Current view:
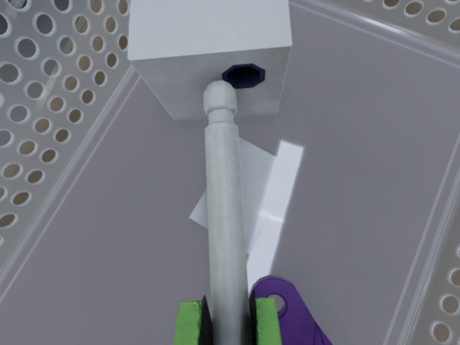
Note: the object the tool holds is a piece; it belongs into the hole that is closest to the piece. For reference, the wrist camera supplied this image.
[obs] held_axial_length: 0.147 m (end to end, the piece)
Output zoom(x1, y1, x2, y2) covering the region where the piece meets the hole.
zoom(110, 10, 290, 190)
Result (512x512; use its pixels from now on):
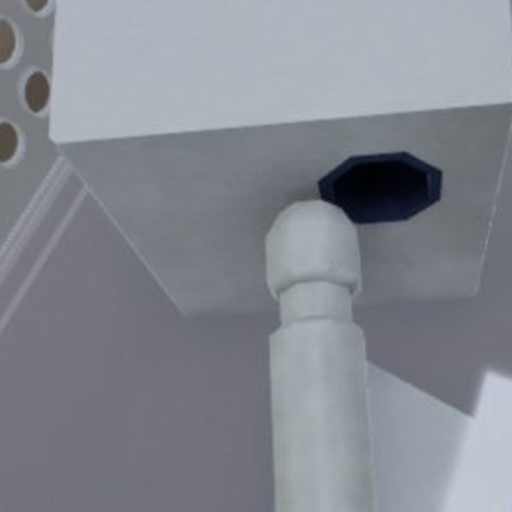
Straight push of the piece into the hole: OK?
No. Move the piece 9.6 mm right and 3.2 mm away from the camera. Then guide it straight in.
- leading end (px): [311, 215]
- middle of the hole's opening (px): [380, 191]
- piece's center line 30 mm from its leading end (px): [322, 431]
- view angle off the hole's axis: 58°
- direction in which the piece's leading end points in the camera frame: [-0.05, -0.98, 0.19]
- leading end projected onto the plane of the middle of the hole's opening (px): [310, 181]
